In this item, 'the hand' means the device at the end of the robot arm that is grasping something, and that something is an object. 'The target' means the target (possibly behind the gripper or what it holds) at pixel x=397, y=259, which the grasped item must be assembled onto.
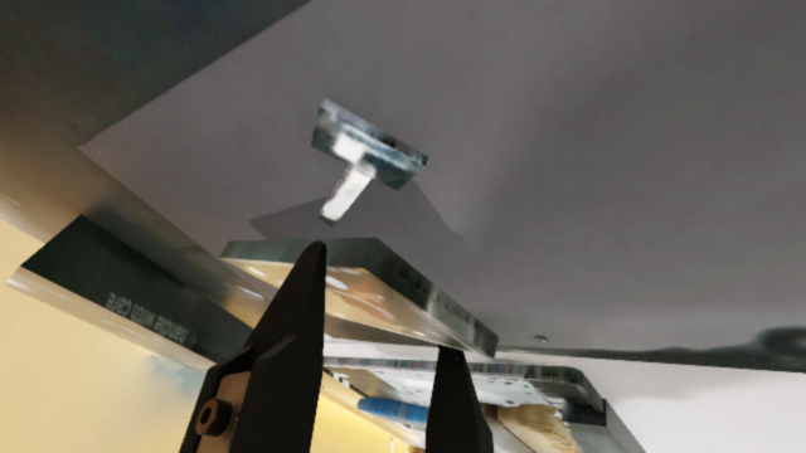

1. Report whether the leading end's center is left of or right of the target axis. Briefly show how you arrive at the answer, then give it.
Leading end at (350, 282), target at (397, 259)
Gap along the axis ≈ 16.7 mm
Pushed straight on, it lands at (365, 248)
Its miss has a component of 33.6 px left
Scale that way ≈ 2.44 px/mm
Offset = 33.6 / 2.44 = 13.8 mm
Final answer: left
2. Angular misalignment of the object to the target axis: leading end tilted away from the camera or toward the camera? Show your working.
If it were straight, the object would be seen about 65° from end-on
It's seen about 78° from end-on
Its tail end leans 78 - 65 = 13° away from the camera, so its leading end points toward the camera
Final answer: toward
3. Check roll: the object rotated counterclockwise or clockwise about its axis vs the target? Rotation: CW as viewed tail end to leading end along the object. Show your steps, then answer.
Across its leading end, its midline runs from (275, 236) to (403, 315)
Matched to the target, that would run from (280, 236) to (398, 314)
So it's rolled about 4° counterclockwise
Final answer: counterclockwise
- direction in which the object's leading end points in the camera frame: [0.34, -0.85, 0.40]
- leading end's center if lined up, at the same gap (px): (384, 294)
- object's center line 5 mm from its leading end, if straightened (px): (345, 294)
